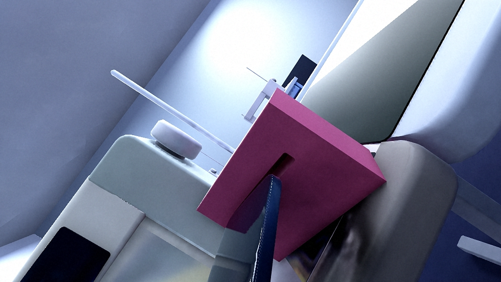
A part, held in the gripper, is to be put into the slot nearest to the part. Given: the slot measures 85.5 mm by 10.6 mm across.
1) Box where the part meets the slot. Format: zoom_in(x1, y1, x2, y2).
zoom_in(180, 92, 370, 282)
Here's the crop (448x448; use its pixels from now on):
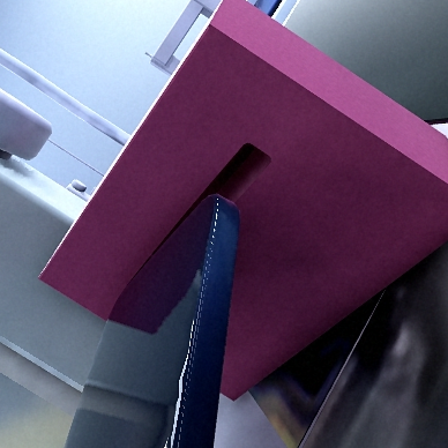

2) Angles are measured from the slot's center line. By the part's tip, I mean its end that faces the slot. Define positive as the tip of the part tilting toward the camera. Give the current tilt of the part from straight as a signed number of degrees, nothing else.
9.0

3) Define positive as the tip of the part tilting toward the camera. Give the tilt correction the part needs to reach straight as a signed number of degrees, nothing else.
-9.0

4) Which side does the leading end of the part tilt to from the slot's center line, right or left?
Left

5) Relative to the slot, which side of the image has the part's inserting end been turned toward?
Left

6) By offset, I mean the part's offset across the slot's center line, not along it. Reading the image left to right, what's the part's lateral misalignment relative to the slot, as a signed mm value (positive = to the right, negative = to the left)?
-4.4 mm

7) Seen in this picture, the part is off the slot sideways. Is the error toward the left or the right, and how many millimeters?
Toward the left, 4.4 mm

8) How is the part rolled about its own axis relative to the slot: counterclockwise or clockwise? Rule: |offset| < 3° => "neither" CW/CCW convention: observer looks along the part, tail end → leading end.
neither

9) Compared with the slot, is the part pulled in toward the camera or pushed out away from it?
Pushed out

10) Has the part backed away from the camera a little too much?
Yes

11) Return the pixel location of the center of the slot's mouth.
(188, 231)

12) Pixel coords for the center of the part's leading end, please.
(168, 252)

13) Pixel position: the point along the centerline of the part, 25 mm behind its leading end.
(152, 318)

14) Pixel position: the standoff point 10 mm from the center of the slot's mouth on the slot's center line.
(183, 250)

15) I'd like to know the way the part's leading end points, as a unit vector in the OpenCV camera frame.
[0.20, -0.58, 0.79]

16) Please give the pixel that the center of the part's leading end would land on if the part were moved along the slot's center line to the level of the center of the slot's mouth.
(174, 234)

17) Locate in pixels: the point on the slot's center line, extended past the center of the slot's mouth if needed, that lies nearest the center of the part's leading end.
(183, 249)

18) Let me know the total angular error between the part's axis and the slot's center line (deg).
9.7
